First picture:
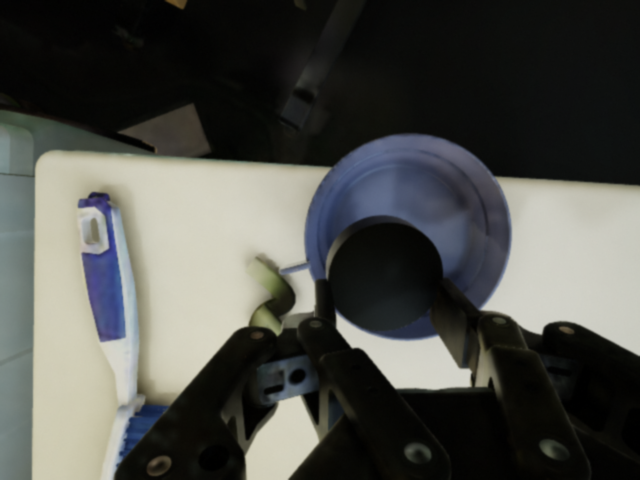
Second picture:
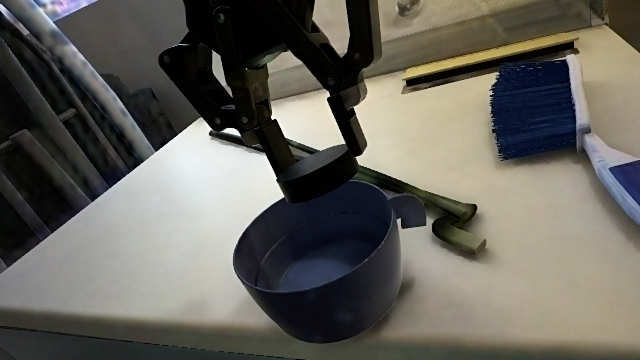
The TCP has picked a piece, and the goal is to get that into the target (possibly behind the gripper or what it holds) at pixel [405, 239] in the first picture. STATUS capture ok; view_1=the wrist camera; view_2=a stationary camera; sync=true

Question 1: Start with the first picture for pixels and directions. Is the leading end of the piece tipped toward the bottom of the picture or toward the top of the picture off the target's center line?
Up
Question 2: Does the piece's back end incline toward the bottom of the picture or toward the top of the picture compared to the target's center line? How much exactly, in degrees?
Down, 11°
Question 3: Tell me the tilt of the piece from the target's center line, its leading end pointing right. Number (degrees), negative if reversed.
-10
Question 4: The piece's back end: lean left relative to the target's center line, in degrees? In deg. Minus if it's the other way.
-10
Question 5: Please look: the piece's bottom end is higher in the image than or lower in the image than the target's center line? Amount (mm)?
Lower, 10 mm
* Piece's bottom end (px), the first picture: [379, 267]
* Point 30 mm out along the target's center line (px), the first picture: [412, 246]
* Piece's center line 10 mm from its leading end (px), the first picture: [383, 275]
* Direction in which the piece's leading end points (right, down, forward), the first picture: [-0.05, -0.28, 0.96]
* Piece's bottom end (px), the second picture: [322, 183]
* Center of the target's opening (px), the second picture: [311, 227]
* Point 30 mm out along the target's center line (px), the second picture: [294, 189]
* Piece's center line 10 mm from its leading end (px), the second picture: [316, 168]
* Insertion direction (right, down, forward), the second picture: [0.32, 0.82, 0.47]
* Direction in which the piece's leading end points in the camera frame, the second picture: [0.42, 0.87, 0.24]
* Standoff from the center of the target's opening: 25 mm
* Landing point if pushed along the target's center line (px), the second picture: [335, 215]
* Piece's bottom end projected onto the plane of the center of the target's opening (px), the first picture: [377, 259]
